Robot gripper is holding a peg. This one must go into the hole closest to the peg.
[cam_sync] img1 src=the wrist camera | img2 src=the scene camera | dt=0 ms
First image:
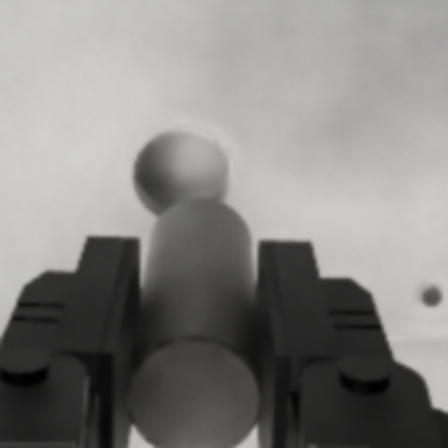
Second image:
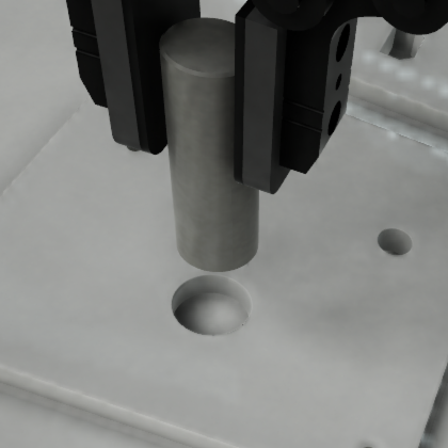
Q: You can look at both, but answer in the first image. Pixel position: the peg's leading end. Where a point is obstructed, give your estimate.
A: (200, 246)

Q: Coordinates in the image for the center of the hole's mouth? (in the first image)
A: (183, 176)

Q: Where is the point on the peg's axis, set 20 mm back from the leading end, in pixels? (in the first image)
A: (198, 297)

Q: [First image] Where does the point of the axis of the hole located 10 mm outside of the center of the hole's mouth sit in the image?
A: (185, 195)

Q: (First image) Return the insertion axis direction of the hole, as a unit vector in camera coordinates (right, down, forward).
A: [-0.05, -0.30, 0.95]

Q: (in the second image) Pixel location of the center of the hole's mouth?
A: (212, 304)

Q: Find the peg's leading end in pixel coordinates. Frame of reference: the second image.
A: (218, 244)

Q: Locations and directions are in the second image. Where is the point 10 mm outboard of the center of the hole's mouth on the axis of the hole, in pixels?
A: (213, 277)

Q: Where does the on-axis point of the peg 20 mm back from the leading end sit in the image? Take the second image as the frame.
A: (215, 173)

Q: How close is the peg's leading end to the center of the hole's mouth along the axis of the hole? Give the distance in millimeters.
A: 25.5 mm

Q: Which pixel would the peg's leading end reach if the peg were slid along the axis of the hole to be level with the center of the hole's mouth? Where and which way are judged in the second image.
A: (214, 316)

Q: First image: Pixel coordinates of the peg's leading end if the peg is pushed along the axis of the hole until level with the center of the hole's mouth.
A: (193, 191)

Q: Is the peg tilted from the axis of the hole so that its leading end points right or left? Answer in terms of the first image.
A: Right

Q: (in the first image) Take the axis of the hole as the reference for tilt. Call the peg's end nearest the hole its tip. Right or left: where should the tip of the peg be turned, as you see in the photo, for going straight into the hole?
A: left

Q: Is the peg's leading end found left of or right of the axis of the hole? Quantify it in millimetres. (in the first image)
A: 1.5 mm right

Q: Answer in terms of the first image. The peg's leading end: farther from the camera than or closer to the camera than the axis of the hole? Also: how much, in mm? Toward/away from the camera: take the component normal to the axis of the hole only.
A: 3.1 mm farther

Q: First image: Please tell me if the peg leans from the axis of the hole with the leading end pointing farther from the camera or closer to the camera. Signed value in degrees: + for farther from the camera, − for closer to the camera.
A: 1
